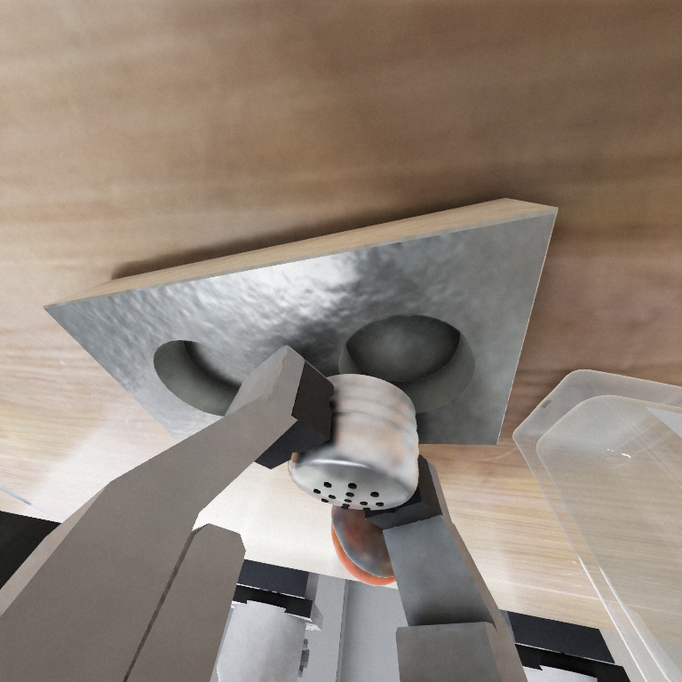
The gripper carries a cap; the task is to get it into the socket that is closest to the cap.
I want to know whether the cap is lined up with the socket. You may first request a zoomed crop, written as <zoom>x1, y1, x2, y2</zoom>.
<zoom>210, 220, 560, 570</zoom>
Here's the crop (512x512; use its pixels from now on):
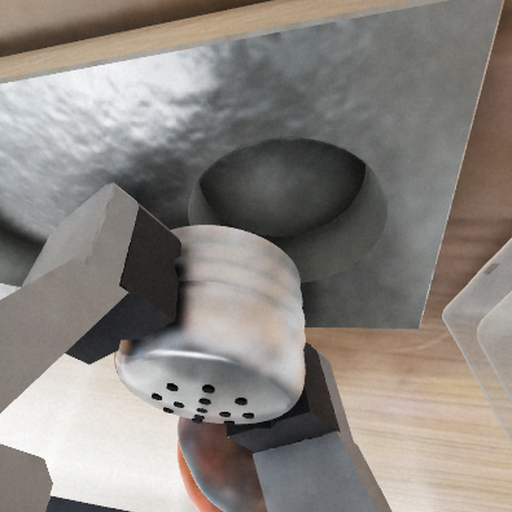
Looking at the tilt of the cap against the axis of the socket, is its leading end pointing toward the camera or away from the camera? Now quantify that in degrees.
toward, 4.0°
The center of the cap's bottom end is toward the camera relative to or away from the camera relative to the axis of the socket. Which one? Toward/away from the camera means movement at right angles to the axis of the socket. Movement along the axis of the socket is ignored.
away
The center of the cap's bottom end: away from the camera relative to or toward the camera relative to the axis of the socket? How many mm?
away, 14.7 mm
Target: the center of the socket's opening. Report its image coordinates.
[282, 221]
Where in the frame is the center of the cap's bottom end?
[215, 281]
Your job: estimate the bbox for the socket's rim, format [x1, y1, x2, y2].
[188, 137, 387, 283]
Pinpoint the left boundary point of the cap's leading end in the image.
[137, 275]
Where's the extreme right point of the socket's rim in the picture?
[384, 226]
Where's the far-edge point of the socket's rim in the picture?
[276, 283]
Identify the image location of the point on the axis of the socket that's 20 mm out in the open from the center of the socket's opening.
[292, 327]
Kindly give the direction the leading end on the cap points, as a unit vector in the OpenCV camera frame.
[0.14, -0.63, 0.77]
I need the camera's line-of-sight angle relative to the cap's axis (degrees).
56.2°
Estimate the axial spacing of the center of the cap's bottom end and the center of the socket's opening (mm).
2.2 mm
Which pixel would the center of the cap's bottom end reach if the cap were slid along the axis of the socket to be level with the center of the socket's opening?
[216, 272]
